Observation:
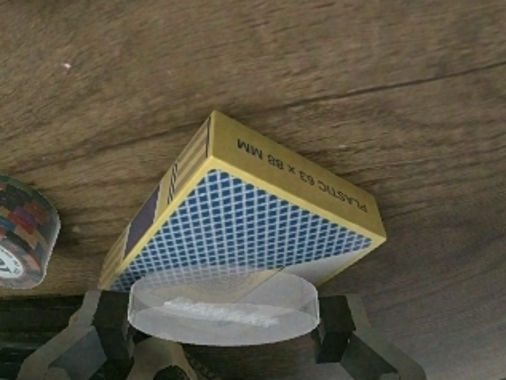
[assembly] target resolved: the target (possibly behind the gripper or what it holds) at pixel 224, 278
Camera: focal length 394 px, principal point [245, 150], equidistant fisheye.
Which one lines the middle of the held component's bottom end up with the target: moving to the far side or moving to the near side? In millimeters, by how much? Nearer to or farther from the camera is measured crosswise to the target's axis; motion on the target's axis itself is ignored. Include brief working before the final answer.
Leading end at [223, 298], target at [224, 278]
Gap along the axis ≈ 8.4 mm
Pushed straight on, it lands at [224, 277]
Its miss has a component of 1.2 px to the near side
Scale that way ≈ 1.48 px/mm
Offset = 1.2 / 1.48 = 0.8 mm
Answer: far side, 0.8 mm
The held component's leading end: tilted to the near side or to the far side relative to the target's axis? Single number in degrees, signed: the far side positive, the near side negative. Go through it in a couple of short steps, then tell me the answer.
If it were straight, the held component would be seen about 62° from end-on
It's seen about 73° from end-on
Its tail end leans 73 - 62 = 11° to the far side, so its leading end points to the near side
Answer: -11
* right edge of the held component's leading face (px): [314, 297]
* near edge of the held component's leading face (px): [224, 264]
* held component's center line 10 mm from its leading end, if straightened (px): [223, 326]
